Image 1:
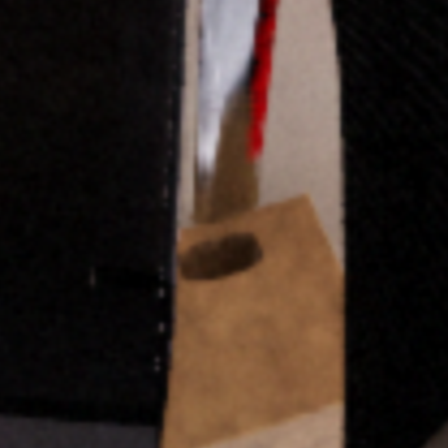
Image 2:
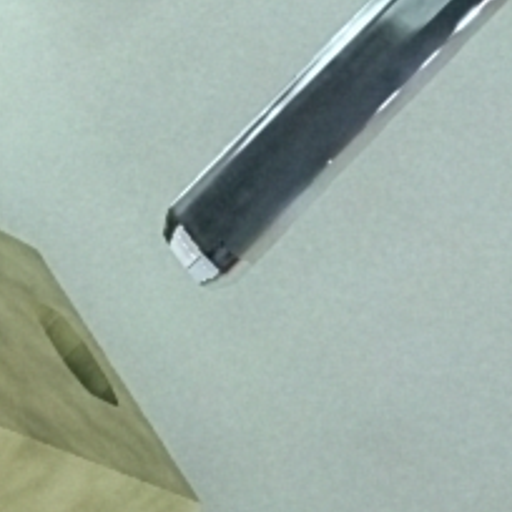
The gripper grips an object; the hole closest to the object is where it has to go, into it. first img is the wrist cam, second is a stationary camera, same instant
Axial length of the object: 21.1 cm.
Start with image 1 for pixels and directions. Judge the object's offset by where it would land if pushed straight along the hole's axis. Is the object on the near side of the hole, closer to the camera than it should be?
No
